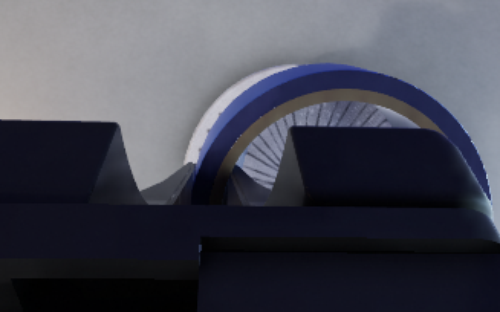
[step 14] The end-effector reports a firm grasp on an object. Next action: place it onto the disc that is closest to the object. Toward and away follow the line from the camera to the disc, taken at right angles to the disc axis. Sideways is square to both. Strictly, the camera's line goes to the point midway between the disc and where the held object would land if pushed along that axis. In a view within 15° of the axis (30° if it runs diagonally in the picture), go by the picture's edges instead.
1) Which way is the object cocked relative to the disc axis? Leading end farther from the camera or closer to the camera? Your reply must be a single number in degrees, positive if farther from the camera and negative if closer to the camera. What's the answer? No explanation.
-6
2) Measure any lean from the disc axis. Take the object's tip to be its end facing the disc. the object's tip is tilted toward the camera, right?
yes
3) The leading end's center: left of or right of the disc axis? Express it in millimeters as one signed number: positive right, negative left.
6.7
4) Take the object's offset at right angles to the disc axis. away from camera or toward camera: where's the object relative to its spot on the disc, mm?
toward camera, 1.4 mm
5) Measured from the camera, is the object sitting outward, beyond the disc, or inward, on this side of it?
Inward
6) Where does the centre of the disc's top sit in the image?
[303, 187]
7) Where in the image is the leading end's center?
[324, 190]
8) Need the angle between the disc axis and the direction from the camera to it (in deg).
17
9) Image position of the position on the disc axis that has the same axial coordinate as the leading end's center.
[311, 203]
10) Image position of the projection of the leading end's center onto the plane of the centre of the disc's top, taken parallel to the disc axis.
[314, 176]
